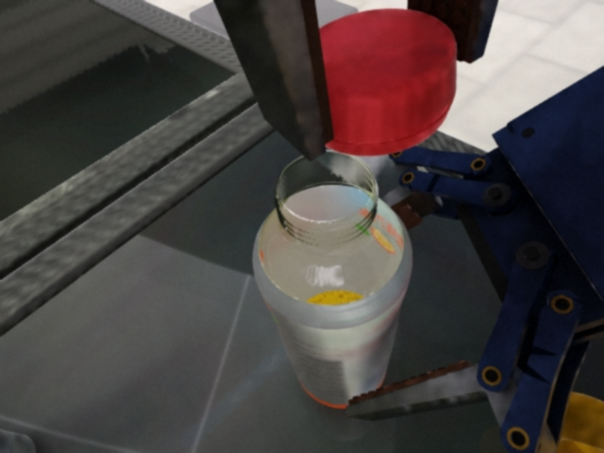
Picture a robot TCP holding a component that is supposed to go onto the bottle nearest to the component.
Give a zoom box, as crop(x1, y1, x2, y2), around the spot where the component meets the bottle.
crop(180, 0, 510, 330)
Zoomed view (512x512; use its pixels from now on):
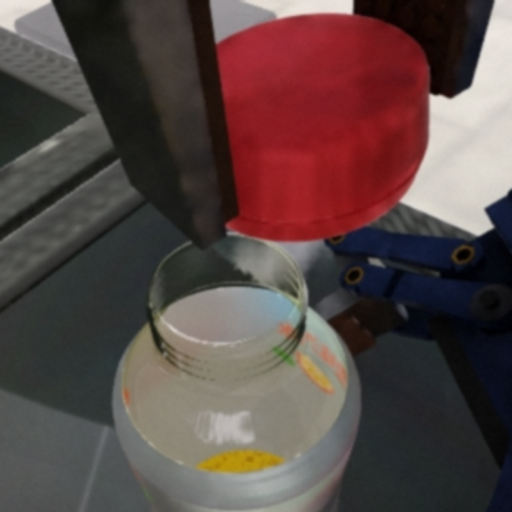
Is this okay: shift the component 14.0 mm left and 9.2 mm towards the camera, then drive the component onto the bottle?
No. Tilt the component's top 4 deg right, pivoting on its lower end. Then make that move, and guide it straight on.
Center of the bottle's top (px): [224, 285]
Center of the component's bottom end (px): [301, 170]
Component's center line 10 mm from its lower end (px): [298, 118]
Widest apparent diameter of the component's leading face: 224 px
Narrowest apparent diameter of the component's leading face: 138 px
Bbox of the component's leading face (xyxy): [195, 107, 416, 247]
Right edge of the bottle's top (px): [304, 283]
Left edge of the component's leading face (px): [194, 182]
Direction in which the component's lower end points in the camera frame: [0.19, 0.59, 0.79]
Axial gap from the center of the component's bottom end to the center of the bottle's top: 18.5 mm
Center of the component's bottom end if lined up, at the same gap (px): [218, 209]
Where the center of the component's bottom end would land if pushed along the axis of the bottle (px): [297, 248]
